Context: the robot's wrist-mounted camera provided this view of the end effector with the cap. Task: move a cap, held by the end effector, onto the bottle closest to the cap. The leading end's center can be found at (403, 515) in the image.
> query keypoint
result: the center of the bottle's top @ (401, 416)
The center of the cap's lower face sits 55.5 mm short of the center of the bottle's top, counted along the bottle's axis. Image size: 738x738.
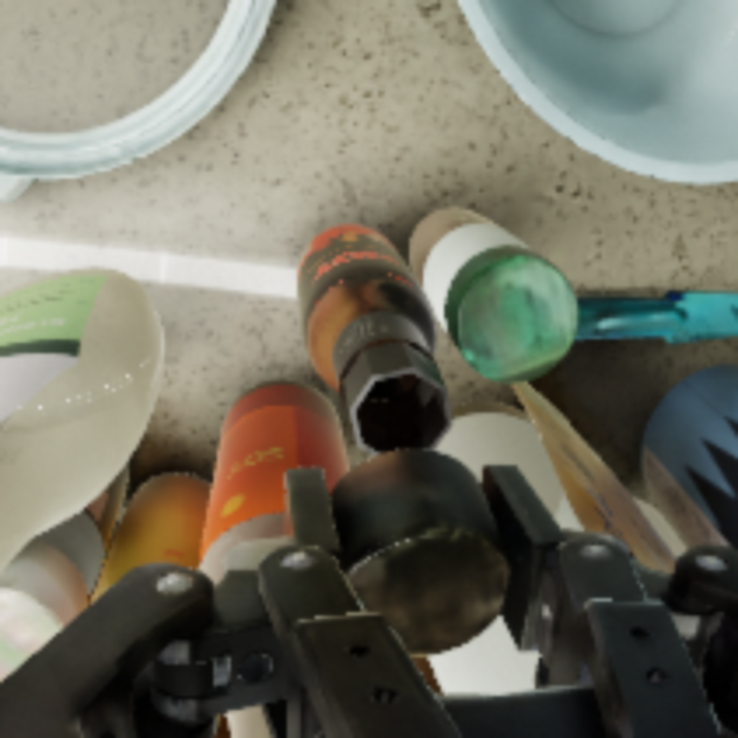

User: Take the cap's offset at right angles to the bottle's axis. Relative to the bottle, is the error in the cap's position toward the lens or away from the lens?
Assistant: Toward the lens
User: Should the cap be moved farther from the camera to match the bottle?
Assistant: Yes
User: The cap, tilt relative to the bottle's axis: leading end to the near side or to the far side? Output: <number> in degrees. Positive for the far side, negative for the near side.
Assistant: -9
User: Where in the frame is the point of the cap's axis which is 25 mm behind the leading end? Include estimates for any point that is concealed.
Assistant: (423, 602)
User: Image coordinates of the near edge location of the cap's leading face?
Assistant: (383, 451)
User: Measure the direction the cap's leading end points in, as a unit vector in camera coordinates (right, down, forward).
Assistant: [-0.01, -0.54, 0.84]
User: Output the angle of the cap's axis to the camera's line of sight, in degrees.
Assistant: 41 degrees
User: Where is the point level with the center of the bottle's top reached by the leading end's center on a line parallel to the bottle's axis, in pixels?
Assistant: (374, 408)
